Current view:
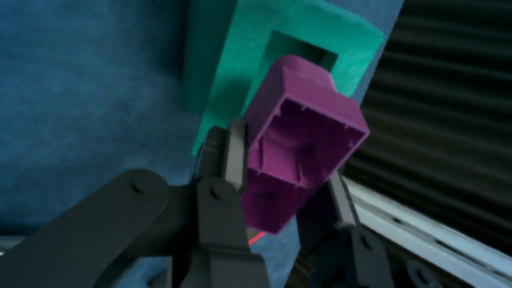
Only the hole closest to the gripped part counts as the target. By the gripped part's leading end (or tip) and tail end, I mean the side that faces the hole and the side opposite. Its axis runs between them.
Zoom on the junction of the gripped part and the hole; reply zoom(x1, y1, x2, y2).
zoom(190, 0, 460, 270)
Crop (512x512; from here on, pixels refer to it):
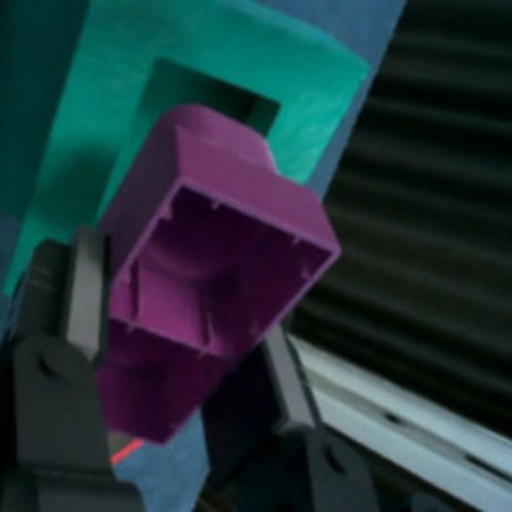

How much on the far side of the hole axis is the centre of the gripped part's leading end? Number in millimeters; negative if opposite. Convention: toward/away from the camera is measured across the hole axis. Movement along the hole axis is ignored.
-1.9

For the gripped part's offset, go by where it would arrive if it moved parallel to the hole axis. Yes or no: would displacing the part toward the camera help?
No

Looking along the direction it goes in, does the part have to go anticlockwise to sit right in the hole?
Yes

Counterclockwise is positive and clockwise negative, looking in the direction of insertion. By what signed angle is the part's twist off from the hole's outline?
-6°

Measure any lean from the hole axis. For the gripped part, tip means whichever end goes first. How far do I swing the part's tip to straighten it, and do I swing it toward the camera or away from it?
7°, away from the camera

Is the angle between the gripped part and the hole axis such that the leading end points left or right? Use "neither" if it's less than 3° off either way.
neither

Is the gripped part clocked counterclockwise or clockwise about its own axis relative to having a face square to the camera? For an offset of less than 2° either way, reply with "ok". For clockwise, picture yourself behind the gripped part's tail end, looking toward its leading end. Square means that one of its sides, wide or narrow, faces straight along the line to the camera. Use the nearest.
clockwise

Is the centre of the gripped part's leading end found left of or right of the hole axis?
left

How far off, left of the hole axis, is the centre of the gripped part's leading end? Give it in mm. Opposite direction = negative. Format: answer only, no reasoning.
+2.5
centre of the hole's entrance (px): (170, 195)
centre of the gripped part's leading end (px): (163, 223)
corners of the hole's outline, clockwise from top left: (156, 54), (283, 103), (181, 306), (75, 272)
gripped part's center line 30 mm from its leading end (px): (168, 309)
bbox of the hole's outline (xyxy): [75, 54, 283, 306]
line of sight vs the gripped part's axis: 34°
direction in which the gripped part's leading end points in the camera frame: [0.02, -0.63, 0.78]
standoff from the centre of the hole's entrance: 19.7 mm
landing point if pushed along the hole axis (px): (160, 189)
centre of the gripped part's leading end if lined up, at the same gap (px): (174, 229)
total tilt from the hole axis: 7°
